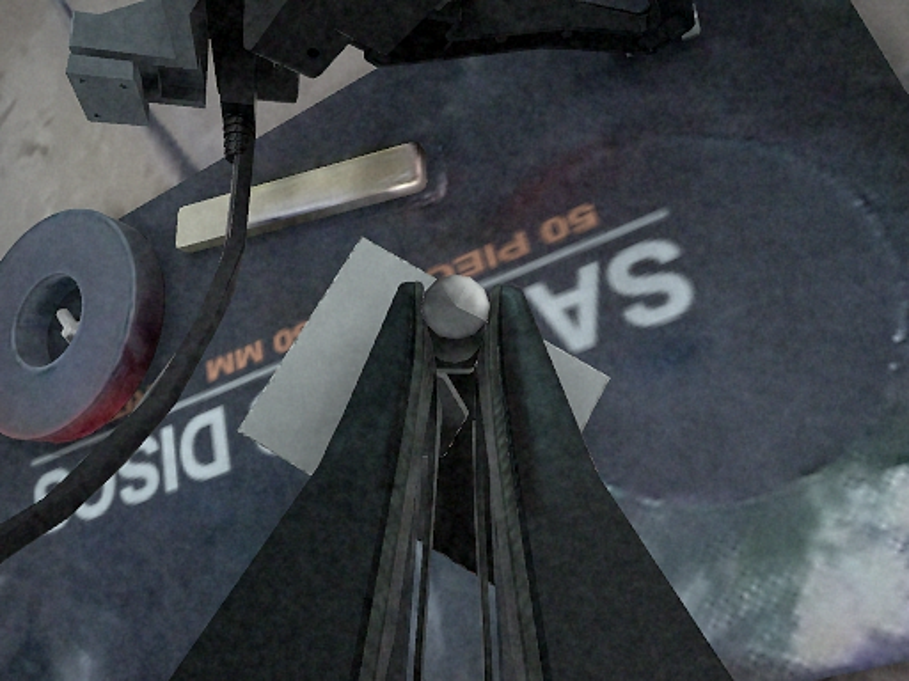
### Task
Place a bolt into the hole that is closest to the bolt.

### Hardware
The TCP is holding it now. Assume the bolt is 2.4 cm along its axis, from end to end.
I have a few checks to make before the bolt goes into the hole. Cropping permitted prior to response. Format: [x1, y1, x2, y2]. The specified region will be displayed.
[230, 120, 580, 470]
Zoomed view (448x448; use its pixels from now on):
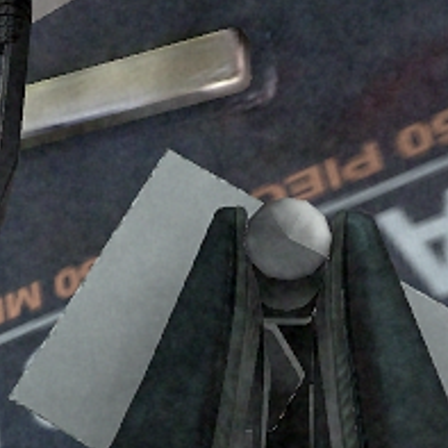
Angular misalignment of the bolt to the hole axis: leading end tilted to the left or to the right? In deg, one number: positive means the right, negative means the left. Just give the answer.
0
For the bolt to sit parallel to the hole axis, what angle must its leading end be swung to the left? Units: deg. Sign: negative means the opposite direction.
0
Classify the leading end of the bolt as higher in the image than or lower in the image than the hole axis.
Higher
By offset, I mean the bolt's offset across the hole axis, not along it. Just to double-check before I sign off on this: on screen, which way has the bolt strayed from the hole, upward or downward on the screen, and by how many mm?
Upward, 11.1 mm
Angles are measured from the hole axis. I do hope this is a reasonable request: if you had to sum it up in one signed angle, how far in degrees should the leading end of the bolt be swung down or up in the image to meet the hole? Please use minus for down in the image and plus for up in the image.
+2°
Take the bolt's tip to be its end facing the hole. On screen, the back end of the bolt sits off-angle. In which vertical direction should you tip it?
Down
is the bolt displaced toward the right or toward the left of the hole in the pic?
toward the right
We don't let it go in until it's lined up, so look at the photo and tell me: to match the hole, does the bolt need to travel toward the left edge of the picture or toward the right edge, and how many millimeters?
Toward the left edge, 6.1 mm
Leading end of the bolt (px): (284, 285)
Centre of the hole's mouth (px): (237, 372)
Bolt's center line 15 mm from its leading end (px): (287, 259)
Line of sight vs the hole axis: 4 deg
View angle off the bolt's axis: 11 deg
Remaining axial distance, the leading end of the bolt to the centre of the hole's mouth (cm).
Can't tell exactly when looking along the axis: about 0.00 to 1.10 cm. A look from the side would help.
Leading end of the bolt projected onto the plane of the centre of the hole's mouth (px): (284, 288)
